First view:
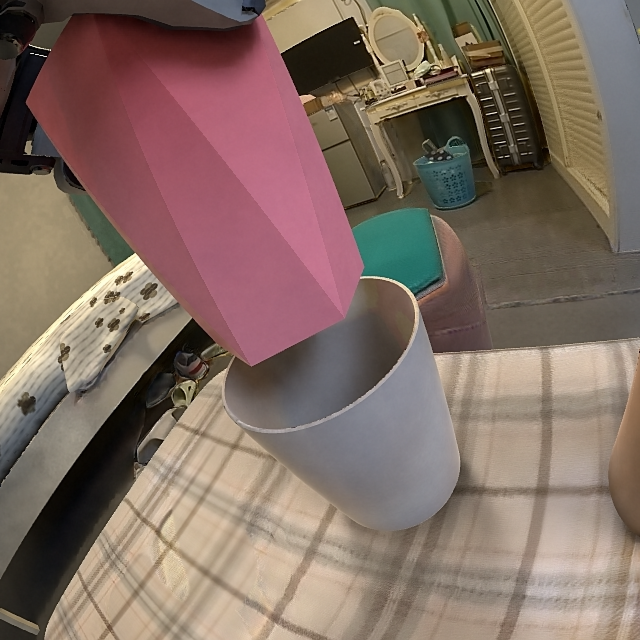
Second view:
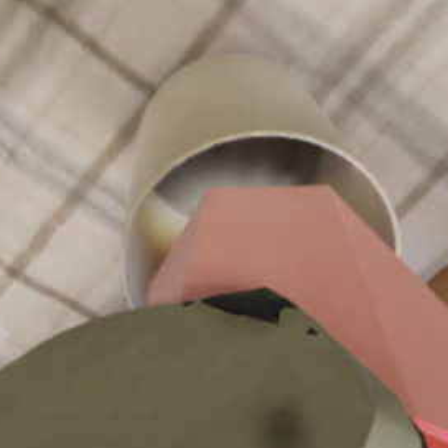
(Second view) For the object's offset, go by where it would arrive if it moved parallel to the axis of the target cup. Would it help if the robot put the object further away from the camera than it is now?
Yes

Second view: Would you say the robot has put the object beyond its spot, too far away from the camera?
No
